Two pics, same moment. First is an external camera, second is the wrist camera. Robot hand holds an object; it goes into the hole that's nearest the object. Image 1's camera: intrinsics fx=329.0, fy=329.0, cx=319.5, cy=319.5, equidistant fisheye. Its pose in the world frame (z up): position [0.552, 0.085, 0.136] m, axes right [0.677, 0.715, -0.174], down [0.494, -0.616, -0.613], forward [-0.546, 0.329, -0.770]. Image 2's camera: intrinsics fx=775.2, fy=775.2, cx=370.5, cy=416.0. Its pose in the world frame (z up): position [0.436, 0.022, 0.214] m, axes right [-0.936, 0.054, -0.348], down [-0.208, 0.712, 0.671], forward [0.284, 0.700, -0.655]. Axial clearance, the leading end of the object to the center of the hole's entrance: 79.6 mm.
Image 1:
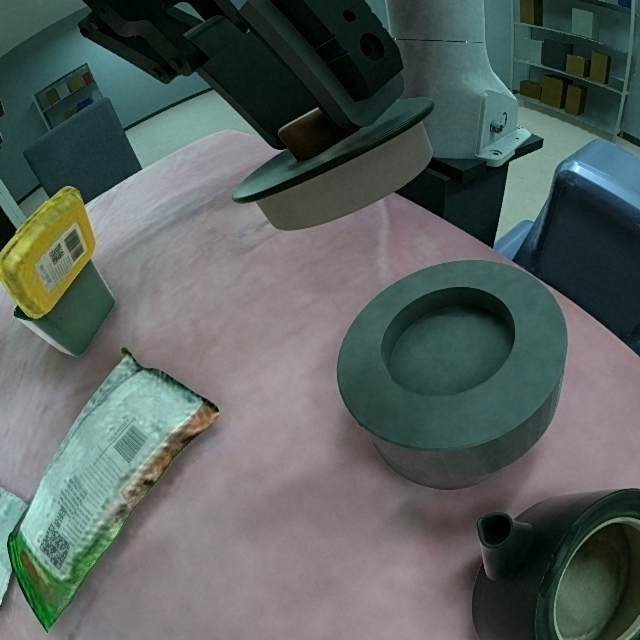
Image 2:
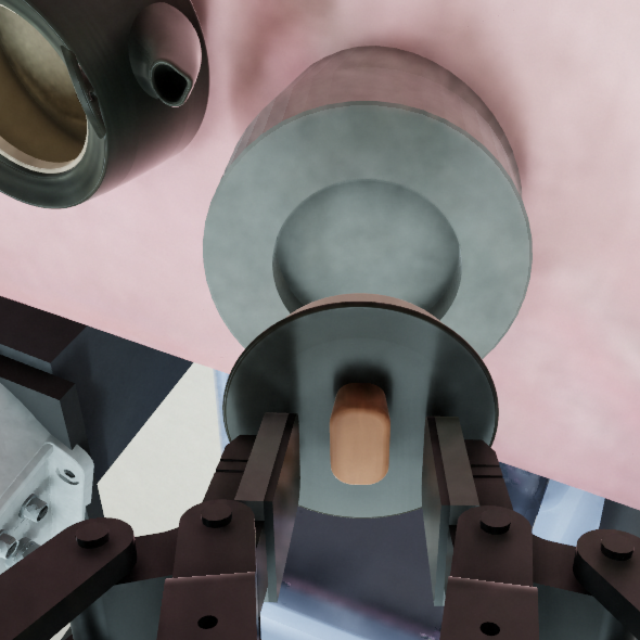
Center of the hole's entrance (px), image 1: x=445, y=334
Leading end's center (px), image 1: x=349, y=181
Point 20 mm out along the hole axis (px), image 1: x=435, y=301
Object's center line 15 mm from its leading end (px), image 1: x=324, y=135
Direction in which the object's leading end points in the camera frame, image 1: [0.46, 0.68, 0.57]
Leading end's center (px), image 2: x=361, y=386
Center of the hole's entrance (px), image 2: x=367, y=271
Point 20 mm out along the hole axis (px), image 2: x=365, y=302
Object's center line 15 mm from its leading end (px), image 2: x=360, y=427
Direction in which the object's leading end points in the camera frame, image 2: [0.01, -0.63, 0.78]
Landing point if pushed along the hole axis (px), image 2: x=369, y=235
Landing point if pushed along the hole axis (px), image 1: x=427, y=354

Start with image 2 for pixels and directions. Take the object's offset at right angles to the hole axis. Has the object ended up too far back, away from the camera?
No

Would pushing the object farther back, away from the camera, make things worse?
No

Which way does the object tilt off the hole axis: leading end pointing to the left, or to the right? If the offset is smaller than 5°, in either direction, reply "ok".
ok

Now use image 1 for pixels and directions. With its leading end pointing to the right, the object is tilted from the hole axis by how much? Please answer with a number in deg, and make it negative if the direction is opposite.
0
